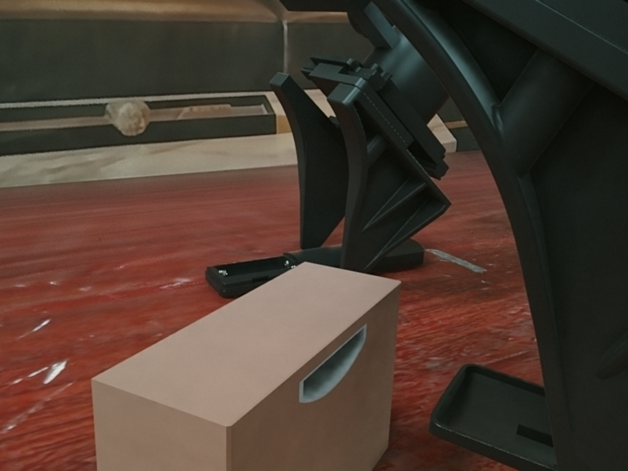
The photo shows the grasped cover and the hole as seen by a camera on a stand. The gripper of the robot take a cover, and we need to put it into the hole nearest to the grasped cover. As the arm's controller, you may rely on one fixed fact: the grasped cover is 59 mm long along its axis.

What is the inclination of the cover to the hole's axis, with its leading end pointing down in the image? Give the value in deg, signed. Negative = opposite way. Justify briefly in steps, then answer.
Leading end at [443, 399]
20 mm back along its center line: [521, 428]
If it were straight, that would be at [522, 421]
The difference has a component of 6.6 px down in the image
At about 4.13 px/mm, that's 6.6 / 4.13 = 1.6 mm
Its back end leans asin(1.6 / 20) = 5° that way, so its leading end points up in the image
Answer: -5
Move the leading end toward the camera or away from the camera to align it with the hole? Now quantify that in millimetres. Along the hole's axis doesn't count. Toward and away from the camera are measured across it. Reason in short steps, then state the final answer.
Leading end at [443, 399], hole at [335, 368]
Gap along the axis ≈ 31.3 mm
Pushed straight in, it lands at [336, 369]
Its miss has a component of 0.6 px away from the camera
Scale that way ≈ 1.29 px/mm
Offset = 0.6 / 1.29 = 0.5 mm
Answer: 0.5 mm toward
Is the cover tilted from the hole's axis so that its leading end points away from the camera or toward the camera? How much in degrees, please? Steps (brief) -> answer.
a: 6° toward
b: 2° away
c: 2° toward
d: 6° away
If it were straight, the cover would be seen about 79° from end-on
It's seen about 81° from end-on
Its back end leans 81 - 79 = 2° away from the camera, so its leading end points toward the camera
Answer: c
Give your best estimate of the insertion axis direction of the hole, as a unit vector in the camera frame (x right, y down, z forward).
[-0.89, -0.16, 0.44]
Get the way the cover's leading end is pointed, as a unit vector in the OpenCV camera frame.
[-0.88, -0.24, 0.42]
